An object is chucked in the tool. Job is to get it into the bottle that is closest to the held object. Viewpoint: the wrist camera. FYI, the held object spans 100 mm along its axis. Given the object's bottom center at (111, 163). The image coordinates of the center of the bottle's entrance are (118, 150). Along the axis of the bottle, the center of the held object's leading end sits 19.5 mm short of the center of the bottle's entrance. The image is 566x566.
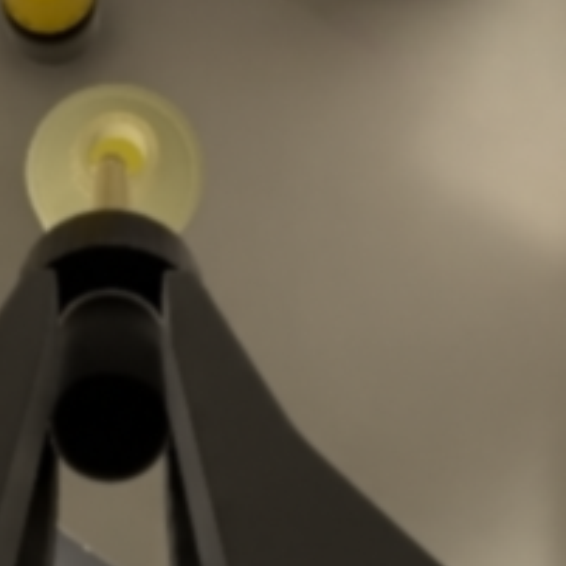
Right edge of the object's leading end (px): (126, 163)
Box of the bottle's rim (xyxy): [90, 123, 146, 178]
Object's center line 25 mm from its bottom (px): (110, 206)
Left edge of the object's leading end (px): (95, 163)
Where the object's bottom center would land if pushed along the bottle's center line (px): (109, 178)
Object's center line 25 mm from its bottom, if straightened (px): (113, 139)

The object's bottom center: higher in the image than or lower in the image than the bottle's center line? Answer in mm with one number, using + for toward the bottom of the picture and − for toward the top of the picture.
+5.7

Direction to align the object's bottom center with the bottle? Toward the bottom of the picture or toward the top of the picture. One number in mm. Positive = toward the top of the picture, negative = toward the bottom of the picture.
+5.7

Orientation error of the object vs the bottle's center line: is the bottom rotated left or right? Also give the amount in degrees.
0.6° right

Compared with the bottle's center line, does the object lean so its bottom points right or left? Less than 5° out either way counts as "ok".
ok

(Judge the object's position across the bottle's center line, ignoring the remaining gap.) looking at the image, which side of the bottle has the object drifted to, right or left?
left

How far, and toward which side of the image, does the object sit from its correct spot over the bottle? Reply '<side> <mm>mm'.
left 1.6mm

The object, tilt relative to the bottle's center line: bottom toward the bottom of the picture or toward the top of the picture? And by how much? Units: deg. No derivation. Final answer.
24.3° up

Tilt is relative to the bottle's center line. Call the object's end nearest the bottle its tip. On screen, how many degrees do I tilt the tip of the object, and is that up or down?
24.3°, down
